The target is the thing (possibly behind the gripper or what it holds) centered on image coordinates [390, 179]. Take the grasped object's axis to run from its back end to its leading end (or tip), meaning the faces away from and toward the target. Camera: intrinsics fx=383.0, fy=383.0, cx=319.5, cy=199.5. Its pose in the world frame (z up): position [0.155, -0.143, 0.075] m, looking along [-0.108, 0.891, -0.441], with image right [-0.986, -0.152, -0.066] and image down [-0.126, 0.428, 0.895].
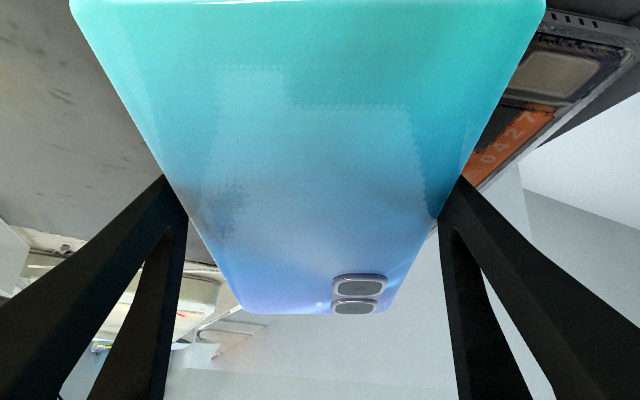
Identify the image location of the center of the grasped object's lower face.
(313, 237)
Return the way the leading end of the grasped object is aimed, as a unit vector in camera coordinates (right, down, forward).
[0.00, -0.85, 0.53]
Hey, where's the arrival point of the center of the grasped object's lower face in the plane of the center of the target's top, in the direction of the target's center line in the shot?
(318, 175)
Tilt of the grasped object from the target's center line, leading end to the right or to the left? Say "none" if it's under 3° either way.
Left
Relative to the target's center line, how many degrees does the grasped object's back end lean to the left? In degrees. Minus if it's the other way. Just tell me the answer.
-4
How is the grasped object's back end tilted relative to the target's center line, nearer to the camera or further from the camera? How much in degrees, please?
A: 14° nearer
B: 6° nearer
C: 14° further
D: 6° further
B
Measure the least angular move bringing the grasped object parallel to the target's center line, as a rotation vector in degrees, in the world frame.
[-7, 3, 0]
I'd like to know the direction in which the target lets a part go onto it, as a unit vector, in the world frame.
[0.00, 0.00, -1.00]
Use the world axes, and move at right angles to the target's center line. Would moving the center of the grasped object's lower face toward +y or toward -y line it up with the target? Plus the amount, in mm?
-y, 4.3 mm
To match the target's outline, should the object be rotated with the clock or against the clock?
with
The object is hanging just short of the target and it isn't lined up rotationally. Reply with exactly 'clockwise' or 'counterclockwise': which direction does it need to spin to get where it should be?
clockwise
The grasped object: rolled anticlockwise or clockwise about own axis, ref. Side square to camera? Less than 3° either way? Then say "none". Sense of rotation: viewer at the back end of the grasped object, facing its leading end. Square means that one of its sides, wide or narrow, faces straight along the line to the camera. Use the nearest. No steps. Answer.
none
